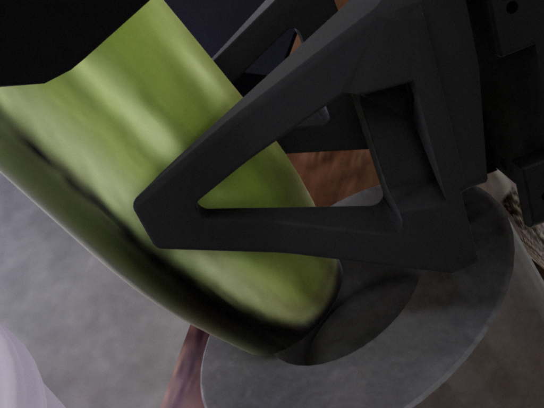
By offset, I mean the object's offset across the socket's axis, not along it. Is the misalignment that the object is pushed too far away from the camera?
Yes

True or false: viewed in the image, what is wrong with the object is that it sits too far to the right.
False

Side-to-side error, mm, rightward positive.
-15 mm

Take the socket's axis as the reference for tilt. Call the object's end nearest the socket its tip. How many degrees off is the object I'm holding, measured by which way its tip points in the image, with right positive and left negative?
3°

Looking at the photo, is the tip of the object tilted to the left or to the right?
To the right.

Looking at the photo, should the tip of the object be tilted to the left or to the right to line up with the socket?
To the left.
